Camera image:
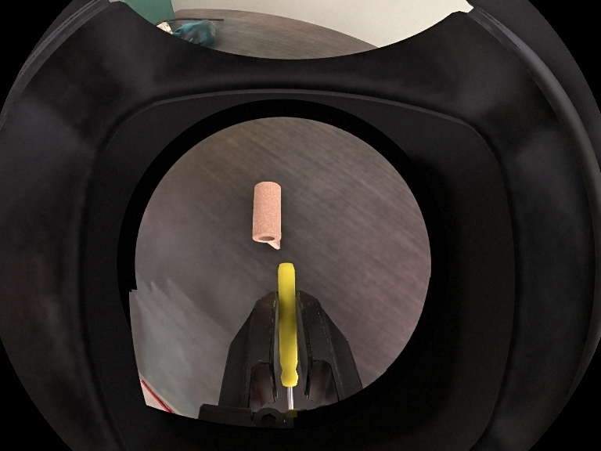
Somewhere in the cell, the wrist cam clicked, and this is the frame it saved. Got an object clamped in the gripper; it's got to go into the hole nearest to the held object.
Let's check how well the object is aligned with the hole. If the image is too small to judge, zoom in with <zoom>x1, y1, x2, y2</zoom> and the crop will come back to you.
<zoom>220, 210, 340, 330</zoom>
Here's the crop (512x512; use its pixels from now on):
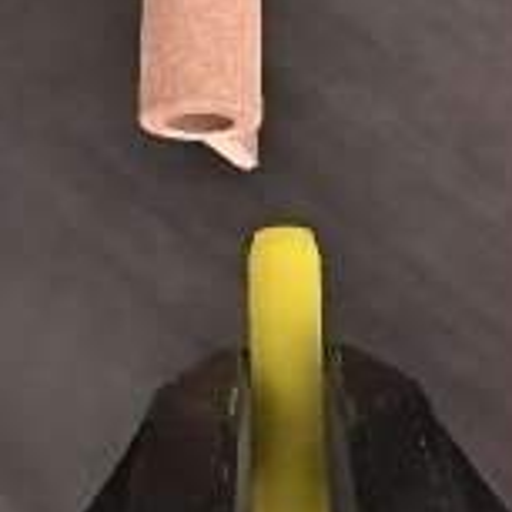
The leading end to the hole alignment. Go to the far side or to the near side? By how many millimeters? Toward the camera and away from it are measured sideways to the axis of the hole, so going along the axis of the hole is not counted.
10 mm to the far side
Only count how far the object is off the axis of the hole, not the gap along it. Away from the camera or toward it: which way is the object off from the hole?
toward
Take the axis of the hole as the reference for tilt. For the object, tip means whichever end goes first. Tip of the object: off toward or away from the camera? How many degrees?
Away, 5°
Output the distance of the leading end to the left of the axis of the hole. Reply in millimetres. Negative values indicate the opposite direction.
-10
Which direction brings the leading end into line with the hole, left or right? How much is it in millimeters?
10 mm left
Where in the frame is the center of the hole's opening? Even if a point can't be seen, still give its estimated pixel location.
(200, 123)
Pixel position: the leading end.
(283, 233)
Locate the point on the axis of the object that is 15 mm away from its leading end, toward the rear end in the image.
(286, 356)
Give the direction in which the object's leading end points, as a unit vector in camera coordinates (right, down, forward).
[-0.03, -0.91, 0.41]
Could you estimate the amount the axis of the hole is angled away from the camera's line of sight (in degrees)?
73
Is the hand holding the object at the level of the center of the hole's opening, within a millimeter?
no
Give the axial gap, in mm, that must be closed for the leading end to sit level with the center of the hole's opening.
17 mm
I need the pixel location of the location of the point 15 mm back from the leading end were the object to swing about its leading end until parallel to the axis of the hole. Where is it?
(287, 357)
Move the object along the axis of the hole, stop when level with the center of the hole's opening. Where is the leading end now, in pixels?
(280, 101)
